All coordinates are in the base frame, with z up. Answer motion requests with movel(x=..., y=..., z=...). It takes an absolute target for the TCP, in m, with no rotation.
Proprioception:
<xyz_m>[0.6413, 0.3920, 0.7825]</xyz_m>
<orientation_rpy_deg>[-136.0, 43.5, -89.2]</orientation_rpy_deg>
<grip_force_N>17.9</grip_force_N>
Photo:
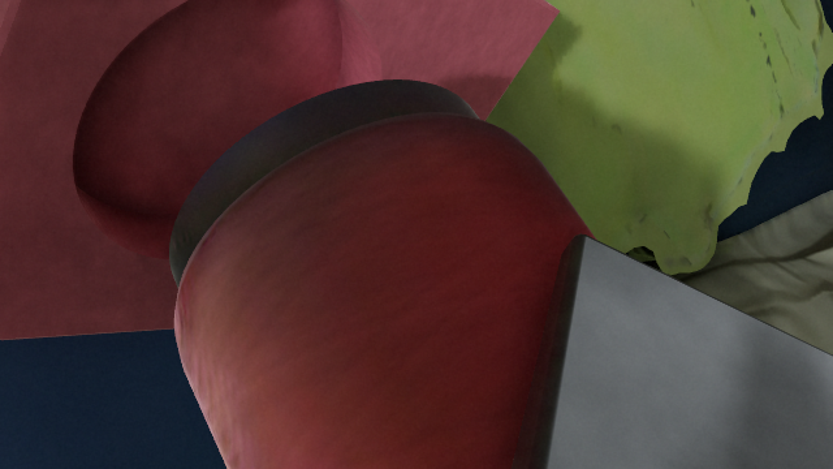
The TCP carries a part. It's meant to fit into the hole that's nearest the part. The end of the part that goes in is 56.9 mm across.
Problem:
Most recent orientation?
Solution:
[-136.0, 43.5, -89.2]
